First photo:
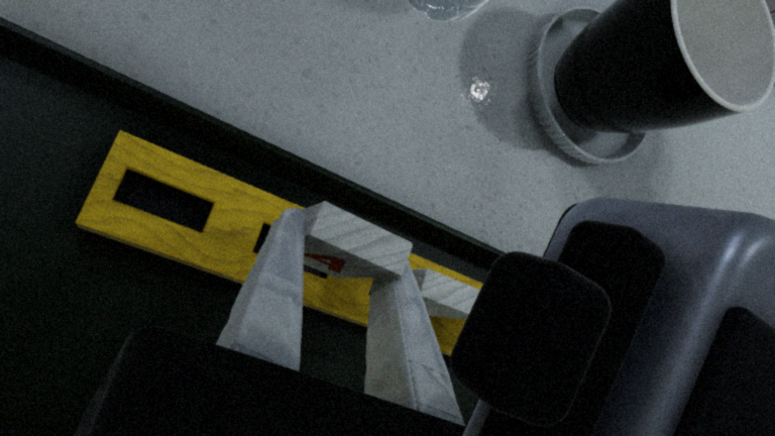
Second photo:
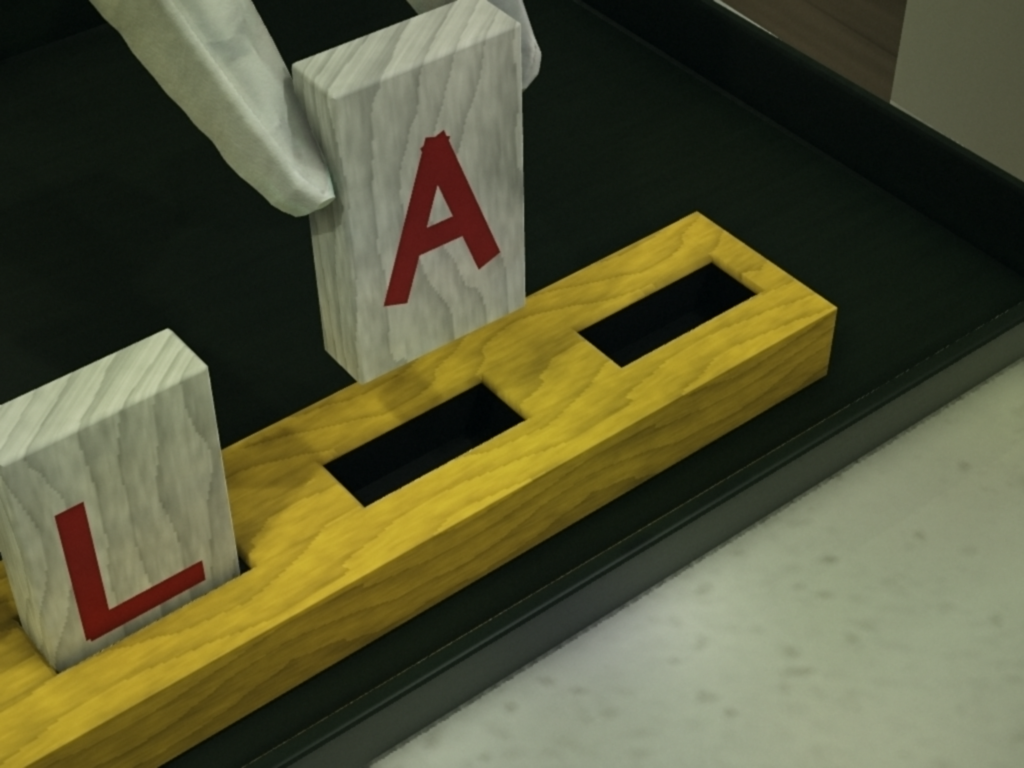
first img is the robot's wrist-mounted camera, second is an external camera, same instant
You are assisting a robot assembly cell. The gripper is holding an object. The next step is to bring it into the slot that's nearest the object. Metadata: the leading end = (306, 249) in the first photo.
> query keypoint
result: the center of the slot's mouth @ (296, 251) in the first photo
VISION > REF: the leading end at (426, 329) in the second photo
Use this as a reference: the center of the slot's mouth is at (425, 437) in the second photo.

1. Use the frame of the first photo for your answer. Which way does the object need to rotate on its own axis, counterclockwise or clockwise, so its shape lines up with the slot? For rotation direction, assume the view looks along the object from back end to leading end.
Counterclockwise
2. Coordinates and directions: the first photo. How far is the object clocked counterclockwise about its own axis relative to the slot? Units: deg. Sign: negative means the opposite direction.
-2
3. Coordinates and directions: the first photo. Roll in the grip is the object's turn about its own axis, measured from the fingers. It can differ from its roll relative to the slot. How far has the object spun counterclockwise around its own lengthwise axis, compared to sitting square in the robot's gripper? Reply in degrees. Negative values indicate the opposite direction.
0
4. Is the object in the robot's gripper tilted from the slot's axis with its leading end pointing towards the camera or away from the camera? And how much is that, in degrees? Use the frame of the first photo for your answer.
0 degrees
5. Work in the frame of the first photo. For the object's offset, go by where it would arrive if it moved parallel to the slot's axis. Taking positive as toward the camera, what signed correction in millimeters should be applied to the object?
-2.9 mm
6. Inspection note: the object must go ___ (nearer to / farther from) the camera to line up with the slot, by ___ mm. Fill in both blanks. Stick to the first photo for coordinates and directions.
Farther from, 2.9 mm
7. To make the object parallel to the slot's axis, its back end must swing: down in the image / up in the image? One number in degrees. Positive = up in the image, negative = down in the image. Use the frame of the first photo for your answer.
1
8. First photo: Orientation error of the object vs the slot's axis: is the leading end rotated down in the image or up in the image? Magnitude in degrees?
1 degree up
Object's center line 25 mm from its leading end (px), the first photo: (328, 245)
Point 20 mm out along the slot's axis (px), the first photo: (310, 248)
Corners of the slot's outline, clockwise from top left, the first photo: (263, 221), (337, 250), (327, 280), (252, 252)
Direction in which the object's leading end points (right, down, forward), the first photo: [-0.46, 0.11, 0.88]
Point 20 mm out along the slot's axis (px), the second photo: (421, 352)
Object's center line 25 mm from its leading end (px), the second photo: (418, 210)
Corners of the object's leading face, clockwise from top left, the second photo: (322, 350), (487, 273), (528, 308), (361, 389)
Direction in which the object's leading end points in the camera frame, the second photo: [0.02, 0.74, 0.67]
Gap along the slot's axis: 22.9 mm
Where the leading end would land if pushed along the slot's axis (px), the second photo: (431, 427)
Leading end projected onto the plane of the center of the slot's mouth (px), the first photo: (290, 252)
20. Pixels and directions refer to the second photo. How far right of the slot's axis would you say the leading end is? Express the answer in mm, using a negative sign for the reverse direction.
1.1
